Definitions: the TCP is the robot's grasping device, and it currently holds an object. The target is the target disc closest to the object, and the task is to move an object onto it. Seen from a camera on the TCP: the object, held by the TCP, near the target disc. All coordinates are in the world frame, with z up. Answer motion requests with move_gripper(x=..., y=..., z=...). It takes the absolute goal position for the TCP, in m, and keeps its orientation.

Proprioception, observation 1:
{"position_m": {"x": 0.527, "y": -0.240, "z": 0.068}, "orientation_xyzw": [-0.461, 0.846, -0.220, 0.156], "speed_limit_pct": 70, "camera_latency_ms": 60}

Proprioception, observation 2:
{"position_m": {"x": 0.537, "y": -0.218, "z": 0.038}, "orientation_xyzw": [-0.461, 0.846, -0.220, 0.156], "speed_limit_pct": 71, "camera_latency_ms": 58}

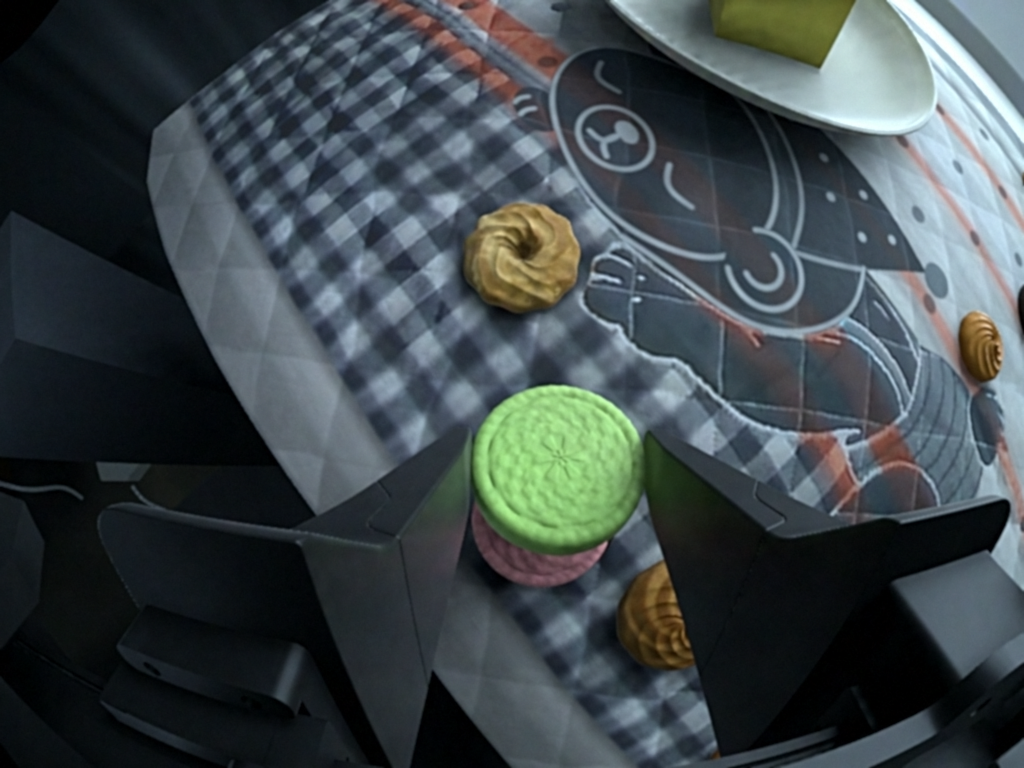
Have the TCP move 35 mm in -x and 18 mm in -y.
move_gripper(x=0.502, y=-0.236, z=0.038)
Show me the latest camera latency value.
58 ms
